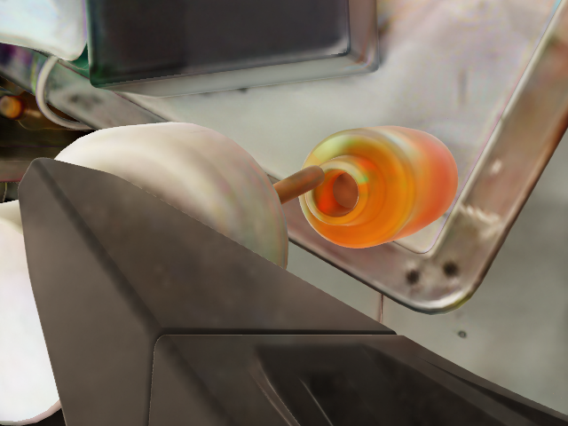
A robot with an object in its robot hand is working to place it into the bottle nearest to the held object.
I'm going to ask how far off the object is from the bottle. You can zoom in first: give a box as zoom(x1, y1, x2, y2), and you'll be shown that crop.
zoom(240, 90, 400, 250)
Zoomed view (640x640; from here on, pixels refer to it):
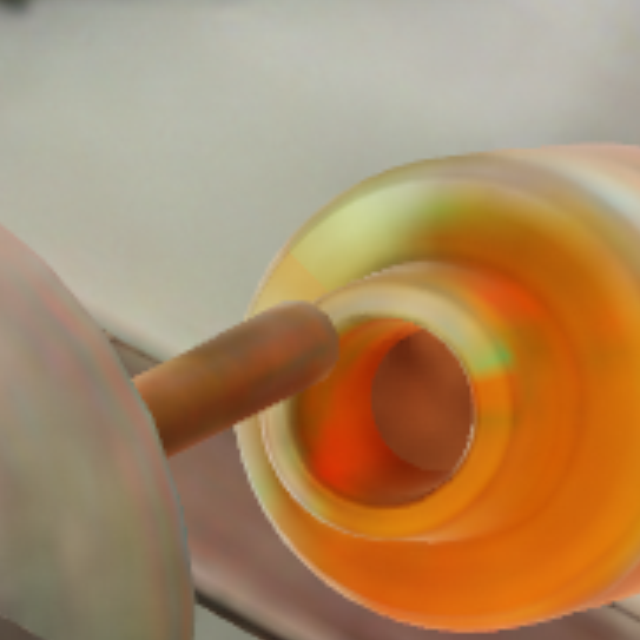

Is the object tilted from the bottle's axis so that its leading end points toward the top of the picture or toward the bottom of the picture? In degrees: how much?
up, 5.1°

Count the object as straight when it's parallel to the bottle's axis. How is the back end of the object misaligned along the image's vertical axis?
Tilted down

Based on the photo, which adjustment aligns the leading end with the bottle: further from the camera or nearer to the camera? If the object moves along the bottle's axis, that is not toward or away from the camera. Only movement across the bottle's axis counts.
nearer

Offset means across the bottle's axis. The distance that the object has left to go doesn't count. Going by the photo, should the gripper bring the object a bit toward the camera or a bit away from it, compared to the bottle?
A bit toward the camera, 4.2 mm.

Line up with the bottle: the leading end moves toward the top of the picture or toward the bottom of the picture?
down

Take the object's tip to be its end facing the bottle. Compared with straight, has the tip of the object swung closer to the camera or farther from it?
farther

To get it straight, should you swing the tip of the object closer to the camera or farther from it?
closer

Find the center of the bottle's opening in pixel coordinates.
(381,410)

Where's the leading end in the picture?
(299,343)

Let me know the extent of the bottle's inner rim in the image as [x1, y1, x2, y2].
[292, 317, 472, 503]

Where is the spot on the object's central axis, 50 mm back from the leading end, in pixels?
(64,442)

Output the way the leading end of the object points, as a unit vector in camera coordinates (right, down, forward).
[0.31, -0.17, 0.93]

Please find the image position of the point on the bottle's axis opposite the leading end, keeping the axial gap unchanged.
(362,414)

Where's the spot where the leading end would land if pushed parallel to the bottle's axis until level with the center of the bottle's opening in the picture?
(319,341)
